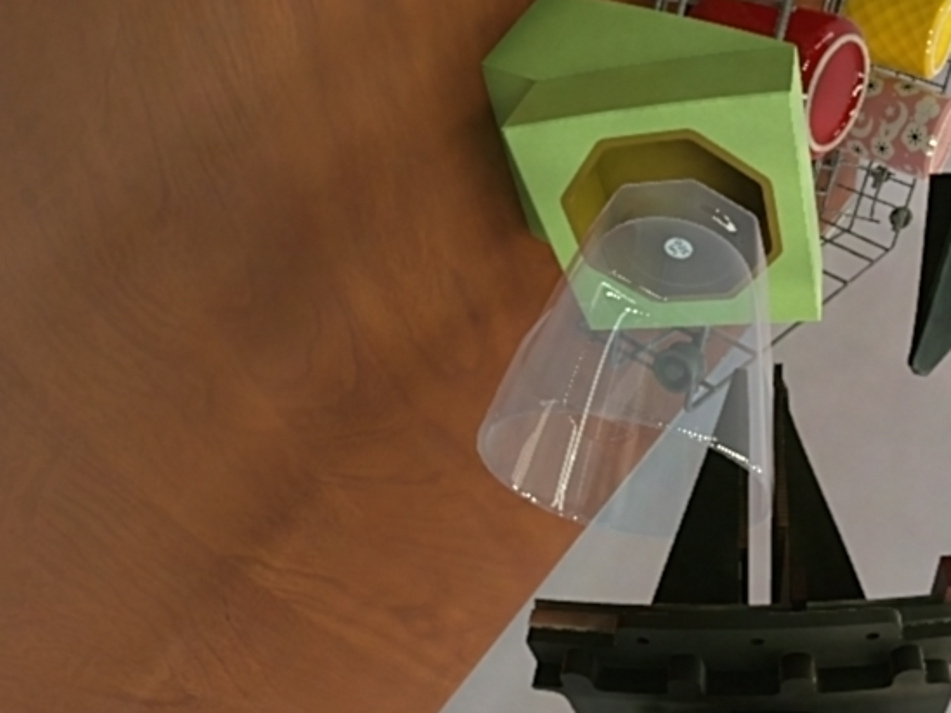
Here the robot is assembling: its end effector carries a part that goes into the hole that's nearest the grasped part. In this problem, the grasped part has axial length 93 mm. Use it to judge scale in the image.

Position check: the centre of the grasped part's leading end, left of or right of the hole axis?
right
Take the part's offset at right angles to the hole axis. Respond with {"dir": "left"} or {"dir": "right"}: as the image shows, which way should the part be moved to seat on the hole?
{"dir": "left"}
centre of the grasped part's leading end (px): (679, 244)
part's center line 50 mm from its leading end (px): (651, 359)
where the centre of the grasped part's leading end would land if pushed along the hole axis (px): (683, 228)
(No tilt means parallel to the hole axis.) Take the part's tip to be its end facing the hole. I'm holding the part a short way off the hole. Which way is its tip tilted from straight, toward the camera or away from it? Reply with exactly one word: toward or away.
toward
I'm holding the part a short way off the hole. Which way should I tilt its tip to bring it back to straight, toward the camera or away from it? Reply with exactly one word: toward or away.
away
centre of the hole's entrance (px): (670, 225)
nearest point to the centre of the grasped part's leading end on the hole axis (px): (665, 241)
